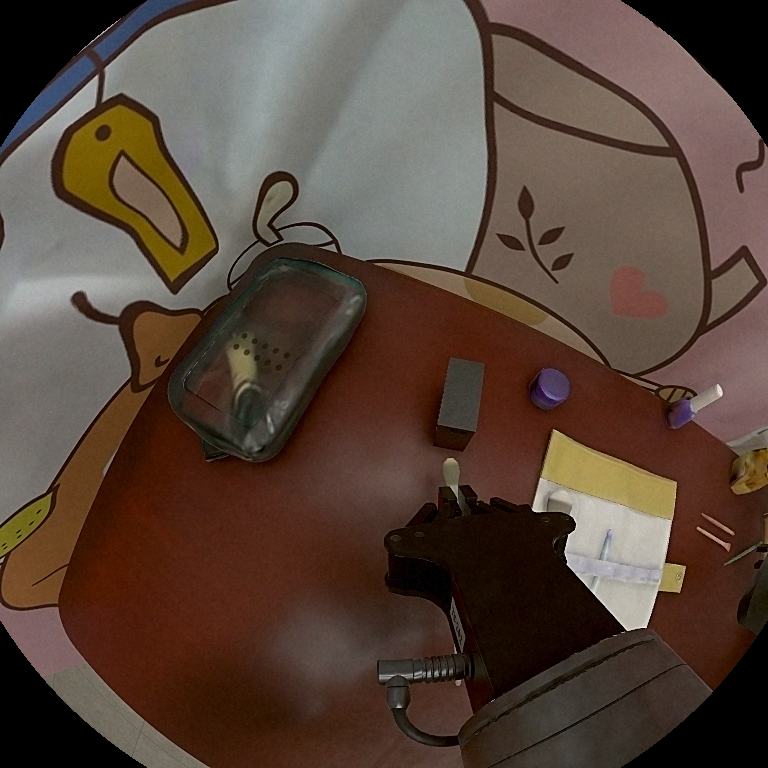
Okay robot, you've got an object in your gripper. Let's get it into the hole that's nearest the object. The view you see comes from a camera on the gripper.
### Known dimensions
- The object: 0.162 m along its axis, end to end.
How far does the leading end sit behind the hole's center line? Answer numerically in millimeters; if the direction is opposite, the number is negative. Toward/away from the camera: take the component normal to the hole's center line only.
-4
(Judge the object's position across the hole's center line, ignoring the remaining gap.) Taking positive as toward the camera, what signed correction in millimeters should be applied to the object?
-4 mm
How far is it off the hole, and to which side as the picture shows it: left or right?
2 mm to the left
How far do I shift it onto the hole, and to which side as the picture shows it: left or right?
2 mm to the right
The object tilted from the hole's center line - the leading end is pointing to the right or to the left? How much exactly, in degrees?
Left, 16°
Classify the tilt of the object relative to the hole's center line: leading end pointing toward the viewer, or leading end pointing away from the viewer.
Toward
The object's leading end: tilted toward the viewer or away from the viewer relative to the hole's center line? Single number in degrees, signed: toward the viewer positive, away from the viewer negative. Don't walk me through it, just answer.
4
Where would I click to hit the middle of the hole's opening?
(458, 431)
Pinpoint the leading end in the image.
(450, 458)
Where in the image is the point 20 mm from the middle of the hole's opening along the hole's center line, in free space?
(453, 460)
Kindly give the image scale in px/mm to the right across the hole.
1.5
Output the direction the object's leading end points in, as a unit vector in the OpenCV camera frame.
[-0.03, -0.92, 0.39]
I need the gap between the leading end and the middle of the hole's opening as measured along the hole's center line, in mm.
20 mm
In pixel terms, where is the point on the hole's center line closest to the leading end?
(452, 460)
